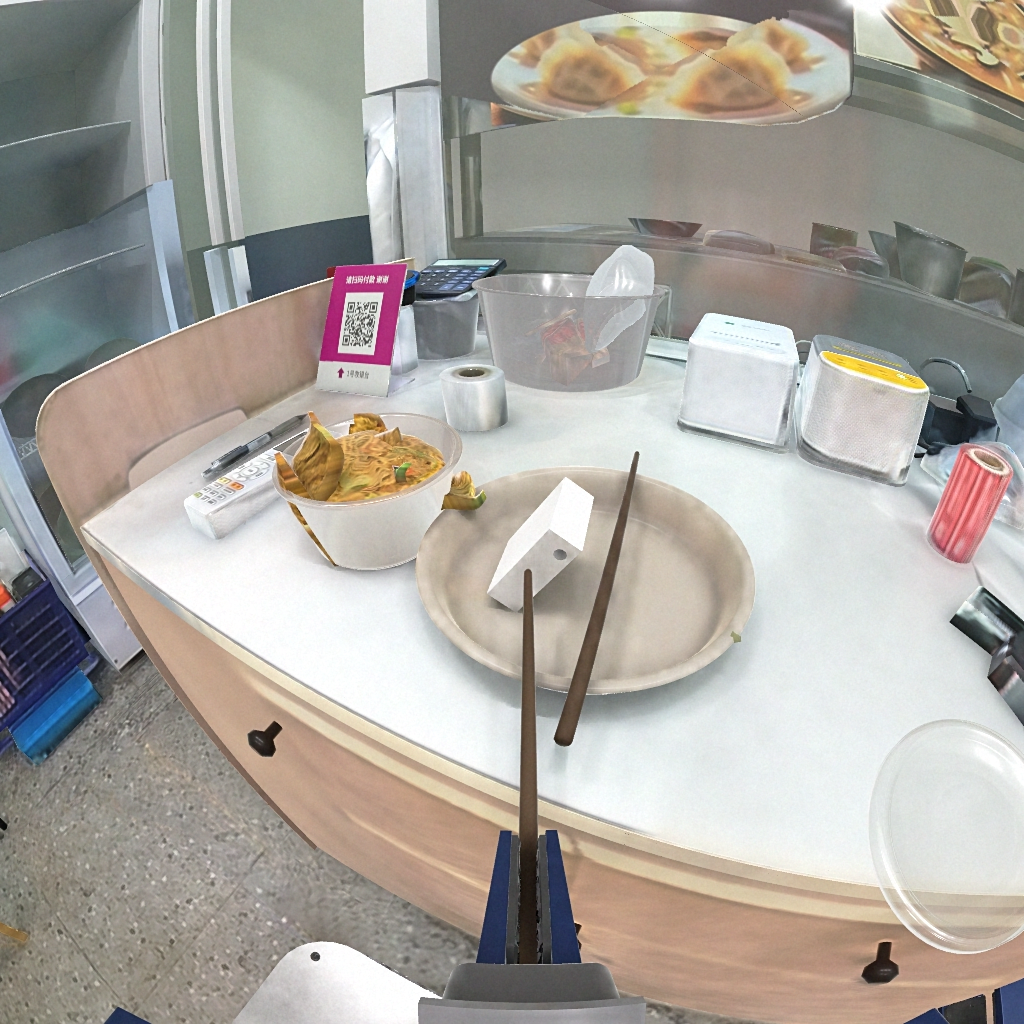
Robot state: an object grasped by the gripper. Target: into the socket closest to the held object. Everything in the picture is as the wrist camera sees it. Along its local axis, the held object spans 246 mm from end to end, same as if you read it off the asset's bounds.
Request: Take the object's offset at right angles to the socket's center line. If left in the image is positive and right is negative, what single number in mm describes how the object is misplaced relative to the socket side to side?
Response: +12.8 mm

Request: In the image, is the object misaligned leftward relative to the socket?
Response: Yes

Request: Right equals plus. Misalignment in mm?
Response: -12.8 mm

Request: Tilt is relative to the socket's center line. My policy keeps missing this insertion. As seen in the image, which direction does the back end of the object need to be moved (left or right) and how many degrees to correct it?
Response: Left, 14 degrees

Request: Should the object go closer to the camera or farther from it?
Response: Closer

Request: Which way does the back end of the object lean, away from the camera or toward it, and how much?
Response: Away from the camera, 5 degrees.

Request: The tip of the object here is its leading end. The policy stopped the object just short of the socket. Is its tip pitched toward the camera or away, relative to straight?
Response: Its tip is pitched toward the camera.

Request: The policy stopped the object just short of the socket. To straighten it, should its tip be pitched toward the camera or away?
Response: Its tip should be pitched away from the camera.
